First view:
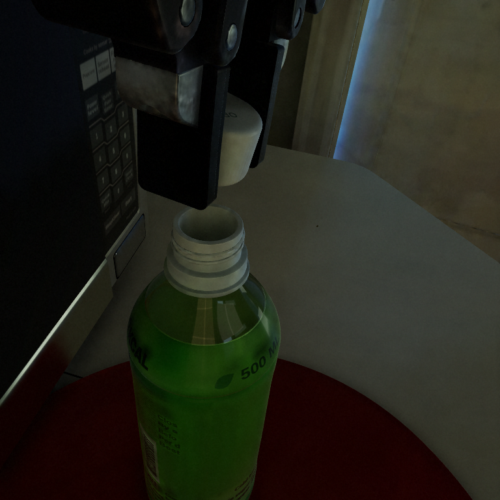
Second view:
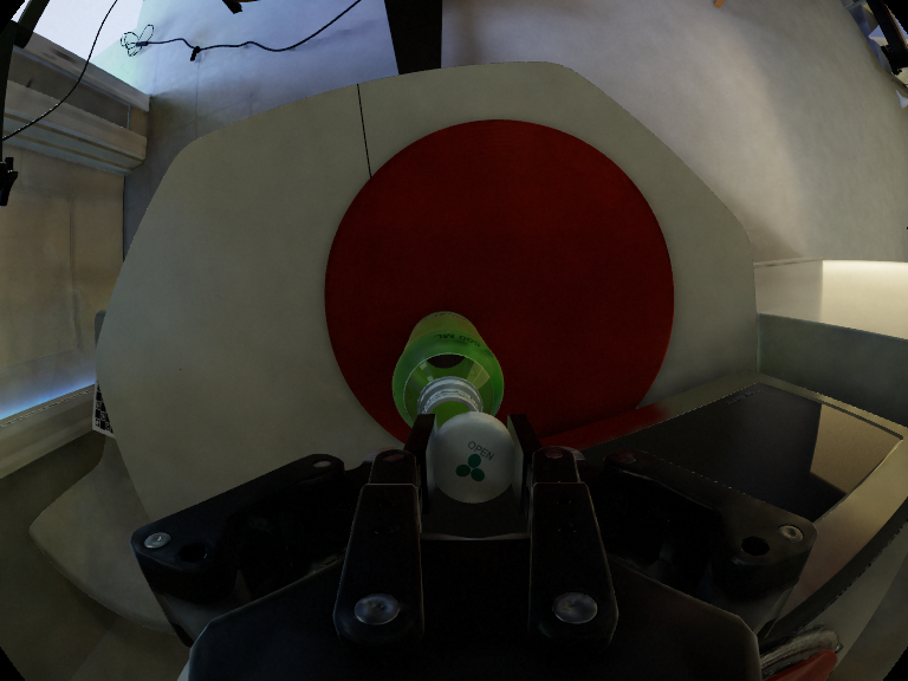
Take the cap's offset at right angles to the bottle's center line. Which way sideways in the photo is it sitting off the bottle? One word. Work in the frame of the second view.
right

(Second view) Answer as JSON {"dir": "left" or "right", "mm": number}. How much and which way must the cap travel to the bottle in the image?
{"dir": "left", "mm": 7}

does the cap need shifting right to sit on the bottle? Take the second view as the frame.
no

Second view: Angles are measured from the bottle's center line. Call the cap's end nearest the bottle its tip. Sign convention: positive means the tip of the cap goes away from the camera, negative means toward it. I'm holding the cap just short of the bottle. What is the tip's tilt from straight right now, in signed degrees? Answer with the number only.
12

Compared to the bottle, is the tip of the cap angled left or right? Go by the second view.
Right.
